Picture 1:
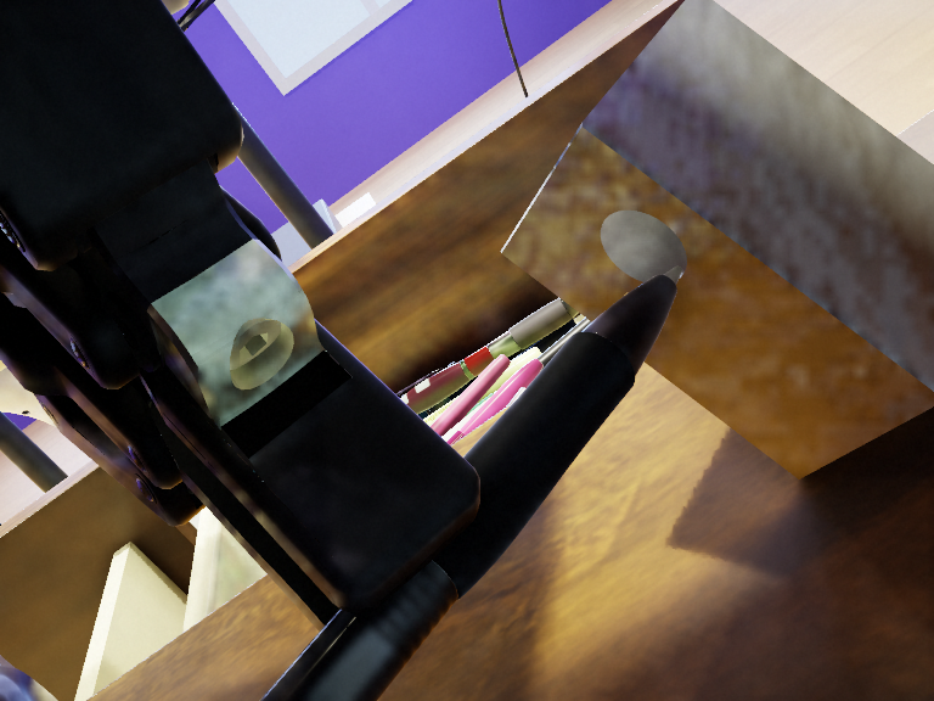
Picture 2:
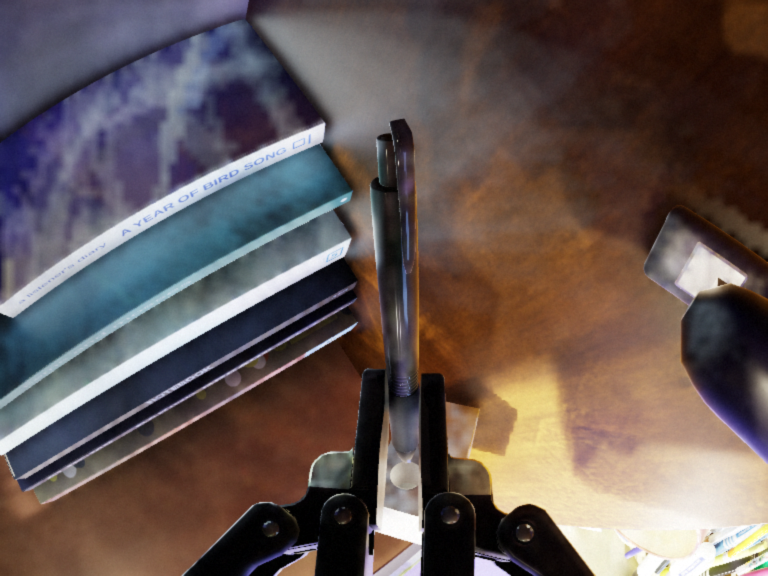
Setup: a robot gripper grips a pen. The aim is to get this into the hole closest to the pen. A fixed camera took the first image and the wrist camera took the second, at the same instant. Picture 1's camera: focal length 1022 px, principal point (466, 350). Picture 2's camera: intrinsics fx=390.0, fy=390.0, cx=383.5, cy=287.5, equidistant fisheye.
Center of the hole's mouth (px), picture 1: (642, 248)
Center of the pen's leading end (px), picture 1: (679, 267)
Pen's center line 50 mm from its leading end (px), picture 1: (480, 507)
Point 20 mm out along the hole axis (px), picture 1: (579, 337)
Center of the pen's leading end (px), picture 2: (406, 462)
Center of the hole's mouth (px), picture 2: (406, 475)
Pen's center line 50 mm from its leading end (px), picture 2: (403, 402)
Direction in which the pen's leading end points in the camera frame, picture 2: [0.06, 0.77, 0.64]
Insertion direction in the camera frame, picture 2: [0.06, 0.82, 0.58]
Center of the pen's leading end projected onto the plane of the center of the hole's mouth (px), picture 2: (406, 462)
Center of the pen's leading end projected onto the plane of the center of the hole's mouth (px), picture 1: (681, 265)
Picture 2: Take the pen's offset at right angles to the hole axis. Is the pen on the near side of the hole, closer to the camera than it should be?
No
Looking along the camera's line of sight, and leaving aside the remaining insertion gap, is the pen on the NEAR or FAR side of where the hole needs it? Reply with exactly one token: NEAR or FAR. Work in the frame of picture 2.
FAR
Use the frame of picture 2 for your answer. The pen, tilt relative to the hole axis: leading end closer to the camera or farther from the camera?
Farther
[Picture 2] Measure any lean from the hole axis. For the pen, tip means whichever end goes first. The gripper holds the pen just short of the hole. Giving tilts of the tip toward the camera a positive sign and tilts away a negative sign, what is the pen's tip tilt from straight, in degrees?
-5°
